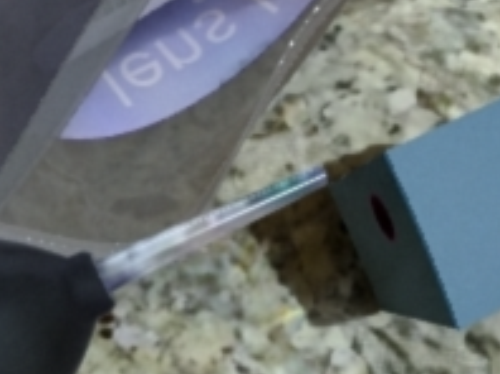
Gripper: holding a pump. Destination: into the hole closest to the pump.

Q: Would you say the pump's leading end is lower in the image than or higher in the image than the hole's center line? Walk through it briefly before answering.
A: Leading end at (326, 172), hole at (382, 217)
Gap along the axis ≈ 8.3 mm
Pushed straight in, it lands at (358, 158)
Its miss has a component of 64.2 px up in the image
Scale that way ≈ 4.61 px/mm
Offset = 64.2 / 4.61 = 13.9 mm
=> Higher
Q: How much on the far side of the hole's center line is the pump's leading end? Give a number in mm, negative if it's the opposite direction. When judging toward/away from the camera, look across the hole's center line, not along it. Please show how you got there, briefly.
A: Leading end at (326, 172), hole at (382, 217)
Gap along the axis ≈ 8.3 mm
Pushed straight in, it lands at (358, 158)
Its miss has a component of 3.2 px toward the camera
Scale that way ≈ 1.24 px/mm
Offset = 3.2 / 1.24 = 2.6 mm
=> -2.6
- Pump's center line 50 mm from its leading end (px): (124, 269)
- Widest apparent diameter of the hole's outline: 49 px
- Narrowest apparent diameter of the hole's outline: 13 px
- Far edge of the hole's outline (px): (376, 219)
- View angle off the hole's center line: 74 degrees
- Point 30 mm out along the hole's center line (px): (266, 272)
